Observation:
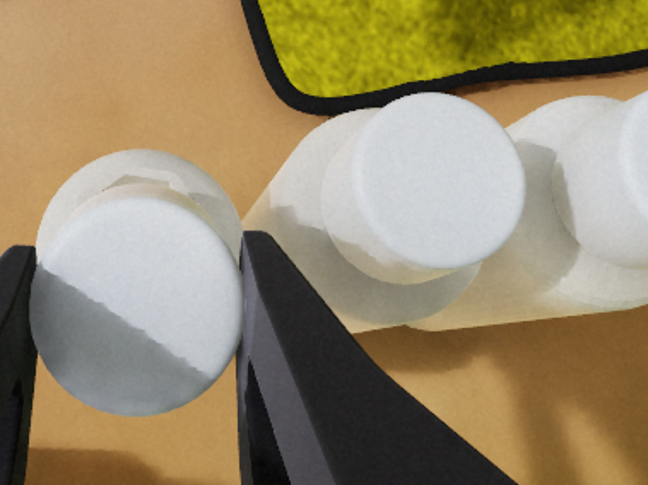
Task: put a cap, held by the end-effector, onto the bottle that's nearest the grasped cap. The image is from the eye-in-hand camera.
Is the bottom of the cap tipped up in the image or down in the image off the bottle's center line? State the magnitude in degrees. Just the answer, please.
13° up
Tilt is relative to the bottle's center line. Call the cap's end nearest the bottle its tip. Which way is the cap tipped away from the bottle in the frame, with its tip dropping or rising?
rising
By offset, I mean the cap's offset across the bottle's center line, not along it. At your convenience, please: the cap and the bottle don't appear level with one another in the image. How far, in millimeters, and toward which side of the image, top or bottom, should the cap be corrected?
Toward the top, 6.2 mm
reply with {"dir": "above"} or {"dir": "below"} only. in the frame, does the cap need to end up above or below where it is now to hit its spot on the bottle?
{"dir": "above"}
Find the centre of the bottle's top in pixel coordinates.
(139, 232)
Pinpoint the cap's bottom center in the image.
(139, 275)
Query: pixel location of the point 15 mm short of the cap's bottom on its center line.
(138, 295)
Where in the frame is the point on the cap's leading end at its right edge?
(231, 275)
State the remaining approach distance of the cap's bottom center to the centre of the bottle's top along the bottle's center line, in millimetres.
Hard to tell when looking along the axis: probably 0 to 14 mm. A side view would settle it.
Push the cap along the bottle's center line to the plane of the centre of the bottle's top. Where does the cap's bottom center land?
(139, 277)
